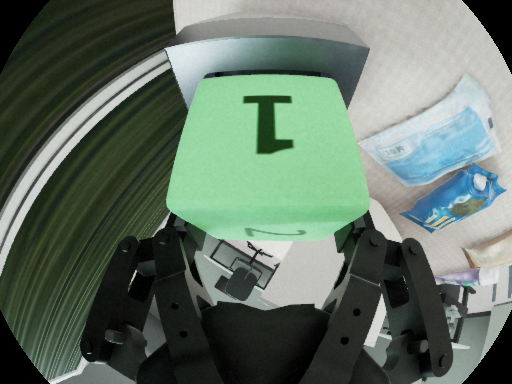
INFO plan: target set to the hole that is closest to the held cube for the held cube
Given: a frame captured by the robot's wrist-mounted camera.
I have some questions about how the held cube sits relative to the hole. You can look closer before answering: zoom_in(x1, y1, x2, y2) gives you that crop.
zoom_in(100, 0, 360, 260)
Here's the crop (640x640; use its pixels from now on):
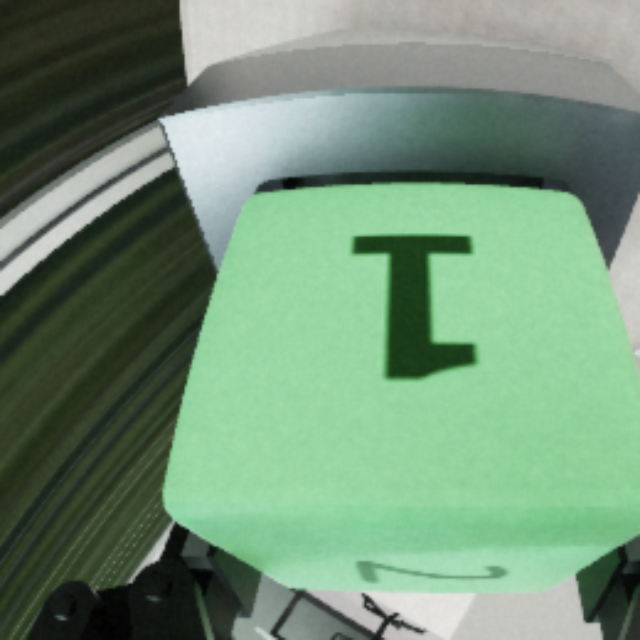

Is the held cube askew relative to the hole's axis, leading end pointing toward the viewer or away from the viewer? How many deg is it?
2 degrees toward

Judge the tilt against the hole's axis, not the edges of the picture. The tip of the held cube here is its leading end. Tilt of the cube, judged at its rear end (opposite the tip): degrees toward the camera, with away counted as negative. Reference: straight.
-2°

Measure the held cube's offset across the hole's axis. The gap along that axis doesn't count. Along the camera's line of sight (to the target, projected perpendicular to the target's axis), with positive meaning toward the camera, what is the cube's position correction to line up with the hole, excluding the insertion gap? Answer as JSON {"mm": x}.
{"mm": -3.1}
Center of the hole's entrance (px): [418, 287]
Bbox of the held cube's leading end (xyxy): [246, 191, 587, 369]
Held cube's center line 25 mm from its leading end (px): [418, 370]
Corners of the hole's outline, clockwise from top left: [250, 182], [586, 183], [527, 368], [303, 368]
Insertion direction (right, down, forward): [0.01, -0.91, 0.41]
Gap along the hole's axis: 5.1 mm
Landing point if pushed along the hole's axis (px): [417, 278]
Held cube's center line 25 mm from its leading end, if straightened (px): [420, 368]
